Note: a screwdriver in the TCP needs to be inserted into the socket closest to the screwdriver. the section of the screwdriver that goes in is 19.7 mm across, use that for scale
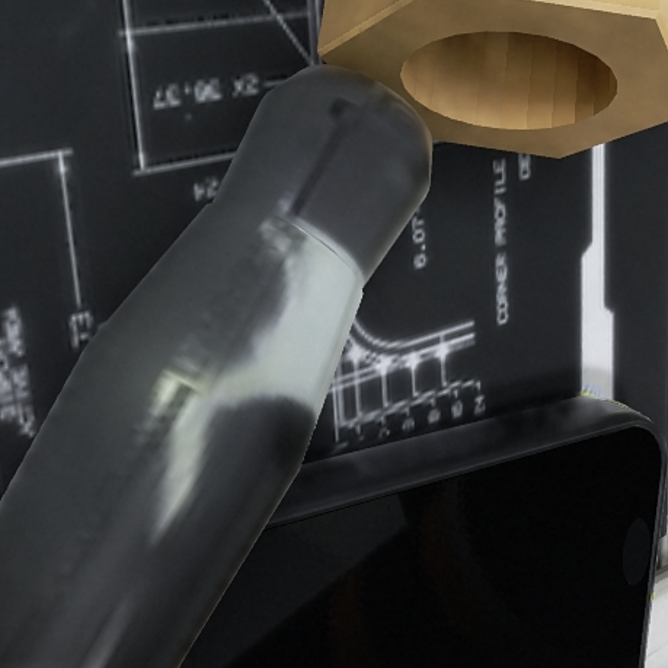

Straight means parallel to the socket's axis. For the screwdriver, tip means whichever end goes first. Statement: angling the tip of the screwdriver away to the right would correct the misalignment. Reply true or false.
false
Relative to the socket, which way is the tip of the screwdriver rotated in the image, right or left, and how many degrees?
Right, 19 degrees
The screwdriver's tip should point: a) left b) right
a
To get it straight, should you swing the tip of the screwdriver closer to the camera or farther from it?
closer
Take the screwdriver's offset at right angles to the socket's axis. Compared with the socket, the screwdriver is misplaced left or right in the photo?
Left
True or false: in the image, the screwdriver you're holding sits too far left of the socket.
True
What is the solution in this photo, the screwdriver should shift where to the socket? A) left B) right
B
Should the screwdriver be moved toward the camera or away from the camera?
toward the camera
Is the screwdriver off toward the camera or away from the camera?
away from the camera
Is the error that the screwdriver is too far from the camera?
Yes
